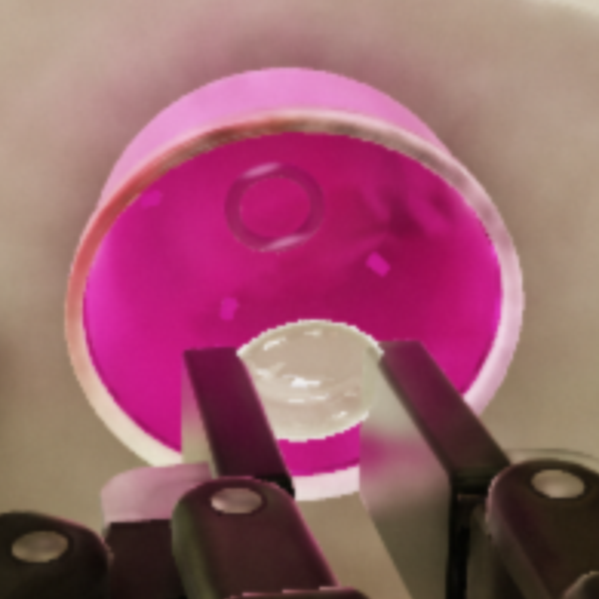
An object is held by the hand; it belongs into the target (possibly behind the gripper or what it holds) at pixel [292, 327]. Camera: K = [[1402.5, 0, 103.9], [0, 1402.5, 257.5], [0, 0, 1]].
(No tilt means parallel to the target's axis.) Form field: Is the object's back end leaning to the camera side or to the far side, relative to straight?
The back end leans 18° to the far side.
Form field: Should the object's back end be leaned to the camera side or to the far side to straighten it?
The back end should be leaned 18° to the camera side.
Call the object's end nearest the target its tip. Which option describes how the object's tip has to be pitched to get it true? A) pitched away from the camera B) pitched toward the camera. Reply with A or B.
A
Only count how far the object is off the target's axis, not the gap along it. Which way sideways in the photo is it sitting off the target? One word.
right
